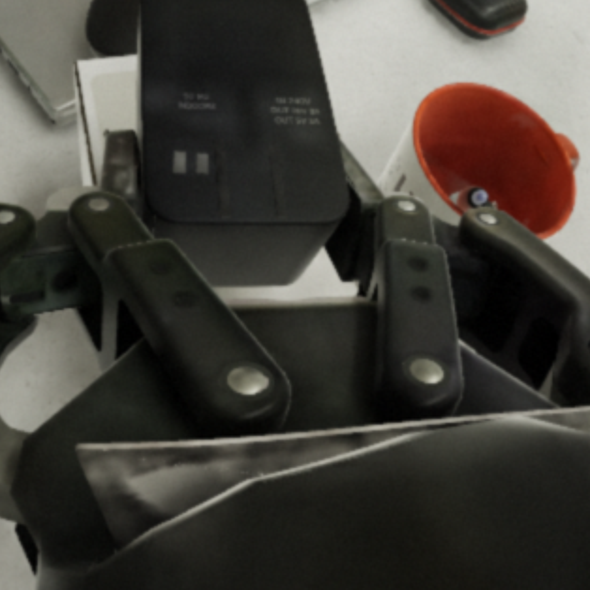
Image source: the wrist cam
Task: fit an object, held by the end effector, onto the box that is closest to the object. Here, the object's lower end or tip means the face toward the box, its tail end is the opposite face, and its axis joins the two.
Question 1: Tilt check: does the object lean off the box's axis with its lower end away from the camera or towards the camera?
away
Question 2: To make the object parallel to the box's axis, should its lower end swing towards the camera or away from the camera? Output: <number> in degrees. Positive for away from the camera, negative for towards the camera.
-5
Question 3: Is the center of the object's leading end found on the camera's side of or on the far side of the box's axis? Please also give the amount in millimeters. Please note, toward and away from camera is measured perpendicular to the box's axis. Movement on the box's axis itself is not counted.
camera's side, 27.4 mm
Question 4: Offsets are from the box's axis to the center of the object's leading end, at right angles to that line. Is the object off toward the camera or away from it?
toward
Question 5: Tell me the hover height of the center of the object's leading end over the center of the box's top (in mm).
39.9 mm
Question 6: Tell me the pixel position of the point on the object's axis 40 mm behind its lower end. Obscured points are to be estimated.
x=238, y=84
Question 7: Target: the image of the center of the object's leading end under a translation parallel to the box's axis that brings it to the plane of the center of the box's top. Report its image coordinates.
x=200, y=235
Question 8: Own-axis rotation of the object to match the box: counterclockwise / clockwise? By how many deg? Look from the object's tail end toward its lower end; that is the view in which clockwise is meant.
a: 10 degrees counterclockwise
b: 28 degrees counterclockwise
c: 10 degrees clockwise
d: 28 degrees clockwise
a
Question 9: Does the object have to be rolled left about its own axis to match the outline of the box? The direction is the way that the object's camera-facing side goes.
no
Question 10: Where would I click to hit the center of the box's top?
x=204, y=171
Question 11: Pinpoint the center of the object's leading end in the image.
x=216, y=168
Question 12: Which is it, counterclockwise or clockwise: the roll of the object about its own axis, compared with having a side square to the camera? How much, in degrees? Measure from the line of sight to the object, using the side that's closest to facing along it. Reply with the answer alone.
counterclockwise, 17 degrees
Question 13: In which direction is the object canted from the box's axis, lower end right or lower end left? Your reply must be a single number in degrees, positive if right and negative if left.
-1
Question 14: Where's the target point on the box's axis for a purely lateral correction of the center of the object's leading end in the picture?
x=218, y=99
